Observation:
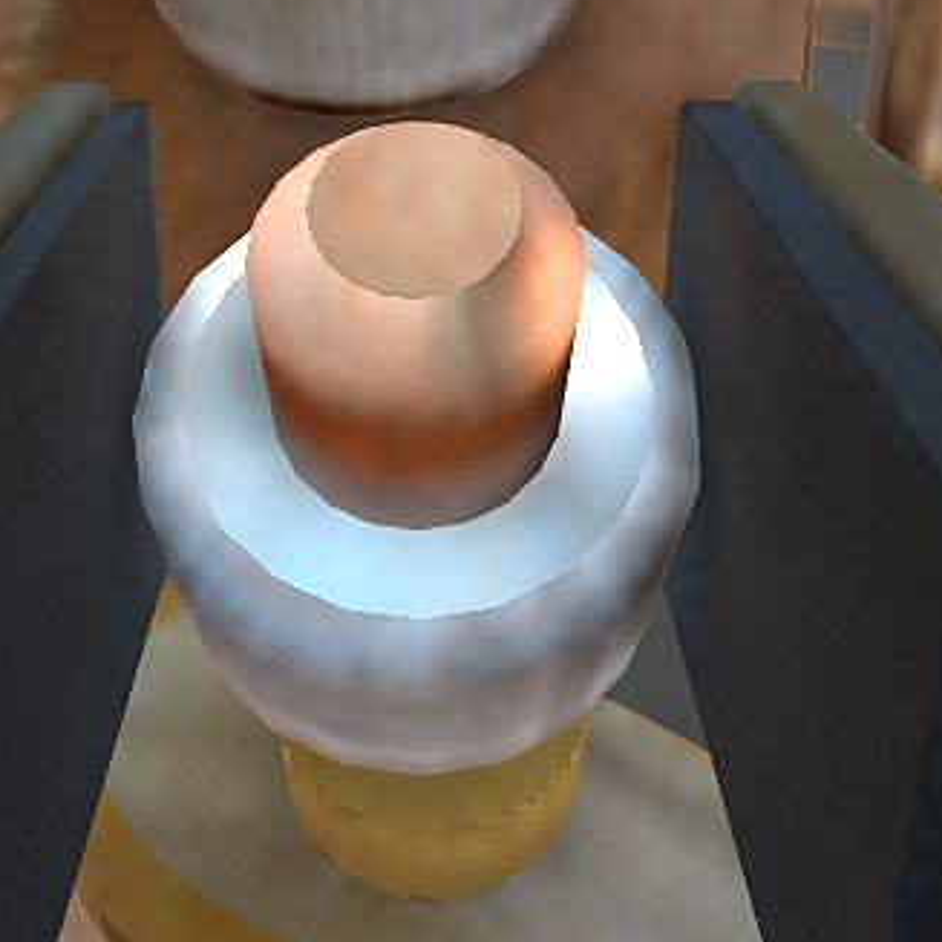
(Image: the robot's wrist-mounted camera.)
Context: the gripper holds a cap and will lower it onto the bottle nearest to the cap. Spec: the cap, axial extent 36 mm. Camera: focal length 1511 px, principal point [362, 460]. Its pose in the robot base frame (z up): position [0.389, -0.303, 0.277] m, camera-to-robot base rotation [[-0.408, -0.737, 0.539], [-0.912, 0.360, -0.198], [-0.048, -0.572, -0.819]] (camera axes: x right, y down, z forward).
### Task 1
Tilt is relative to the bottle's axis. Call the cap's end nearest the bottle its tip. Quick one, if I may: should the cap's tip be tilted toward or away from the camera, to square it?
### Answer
Toward

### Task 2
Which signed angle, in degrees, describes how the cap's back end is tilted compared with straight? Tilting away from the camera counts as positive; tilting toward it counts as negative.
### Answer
-9°

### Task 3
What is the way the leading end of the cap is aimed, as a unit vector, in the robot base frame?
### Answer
[0.14, -0.06, -0.99]

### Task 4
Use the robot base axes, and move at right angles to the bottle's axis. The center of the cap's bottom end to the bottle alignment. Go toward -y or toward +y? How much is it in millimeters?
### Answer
1 mm -y

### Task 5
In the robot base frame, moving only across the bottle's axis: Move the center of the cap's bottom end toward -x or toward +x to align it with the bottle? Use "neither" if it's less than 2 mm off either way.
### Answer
neither

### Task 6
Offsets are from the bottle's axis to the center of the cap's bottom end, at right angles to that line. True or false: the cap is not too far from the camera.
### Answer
True

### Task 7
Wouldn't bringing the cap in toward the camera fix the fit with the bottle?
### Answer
No

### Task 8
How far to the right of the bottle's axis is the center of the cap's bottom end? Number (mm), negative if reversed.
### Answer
-1

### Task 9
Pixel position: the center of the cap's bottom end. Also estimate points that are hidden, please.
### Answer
[418, 537]

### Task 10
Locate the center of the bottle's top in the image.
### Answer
[430, 673]

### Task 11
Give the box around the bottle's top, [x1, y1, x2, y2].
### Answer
[270, 536, 593, 827]

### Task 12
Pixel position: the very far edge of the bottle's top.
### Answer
[426, 535]

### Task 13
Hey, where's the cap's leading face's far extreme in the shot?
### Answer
[413, 330]

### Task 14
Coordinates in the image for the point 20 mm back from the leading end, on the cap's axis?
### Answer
[416, 388]

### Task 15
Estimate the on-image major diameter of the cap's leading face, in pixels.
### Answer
480

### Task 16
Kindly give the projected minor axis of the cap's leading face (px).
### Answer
439

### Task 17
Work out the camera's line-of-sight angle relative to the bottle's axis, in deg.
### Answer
27

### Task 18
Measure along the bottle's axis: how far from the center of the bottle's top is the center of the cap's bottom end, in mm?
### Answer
23 mm

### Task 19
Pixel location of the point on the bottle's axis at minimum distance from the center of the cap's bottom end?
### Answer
[426, 515]

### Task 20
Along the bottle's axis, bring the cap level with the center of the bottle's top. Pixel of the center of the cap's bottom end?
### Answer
[423, 693]

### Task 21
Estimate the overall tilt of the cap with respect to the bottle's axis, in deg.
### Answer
9
